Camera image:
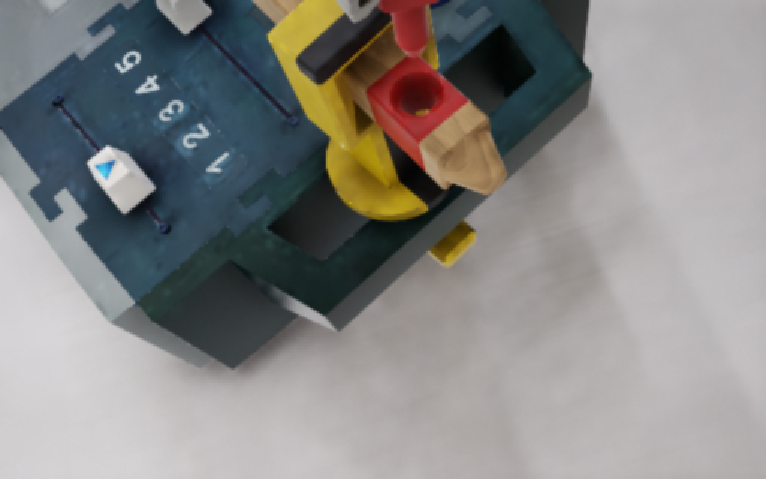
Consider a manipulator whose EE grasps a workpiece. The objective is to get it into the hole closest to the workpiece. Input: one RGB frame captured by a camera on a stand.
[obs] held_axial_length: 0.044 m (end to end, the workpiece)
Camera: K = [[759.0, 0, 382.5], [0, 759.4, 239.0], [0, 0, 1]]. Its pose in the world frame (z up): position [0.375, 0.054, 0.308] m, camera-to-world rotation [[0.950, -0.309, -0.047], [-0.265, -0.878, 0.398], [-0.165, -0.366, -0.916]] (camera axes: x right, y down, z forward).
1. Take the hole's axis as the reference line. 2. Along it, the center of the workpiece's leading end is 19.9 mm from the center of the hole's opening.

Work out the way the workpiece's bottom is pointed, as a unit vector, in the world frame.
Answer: [-0.05, -0.03, -1.00]
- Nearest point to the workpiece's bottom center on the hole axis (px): (405, 44)
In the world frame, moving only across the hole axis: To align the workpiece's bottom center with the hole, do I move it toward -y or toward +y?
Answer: +y
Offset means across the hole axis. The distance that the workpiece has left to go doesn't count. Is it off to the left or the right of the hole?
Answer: right
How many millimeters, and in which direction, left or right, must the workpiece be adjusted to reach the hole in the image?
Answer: 2 mm, left
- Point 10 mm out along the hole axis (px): (411, 70)
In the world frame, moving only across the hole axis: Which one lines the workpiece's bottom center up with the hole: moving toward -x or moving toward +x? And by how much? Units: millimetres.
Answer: 1 mm -x
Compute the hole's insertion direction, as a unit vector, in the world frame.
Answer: [0.00, 0.00, -1.00]
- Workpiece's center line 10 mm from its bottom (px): (410, 20)
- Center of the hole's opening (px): (416, 94)
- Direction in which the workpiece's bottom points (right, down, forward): [0.12, 0.41, 0.90]
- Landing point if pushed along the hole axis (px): (425, 102)
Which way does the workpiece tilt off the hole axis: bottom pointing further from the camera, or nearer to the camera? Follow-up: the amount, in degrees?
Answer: 2.2 degrees nearer
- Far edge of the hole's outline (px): (412, 74)
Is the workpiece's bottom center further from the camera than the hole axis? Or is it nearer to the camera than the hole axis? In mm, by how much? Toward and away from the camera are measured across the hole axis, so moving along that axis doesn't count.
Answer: 3 mm nearer
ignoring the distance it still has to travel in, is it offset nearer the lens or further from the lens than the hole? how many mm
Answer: nearer the lens, 3 mm
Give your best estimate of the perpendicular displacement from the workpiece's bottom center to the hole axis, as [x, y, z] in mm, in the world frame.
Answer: [-1.3, 2.8, 0.0]
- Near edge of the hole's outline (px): (421, 115)
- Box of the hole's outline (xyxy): [392, 74, 441, 116]
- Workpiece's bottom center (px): (414, 52)
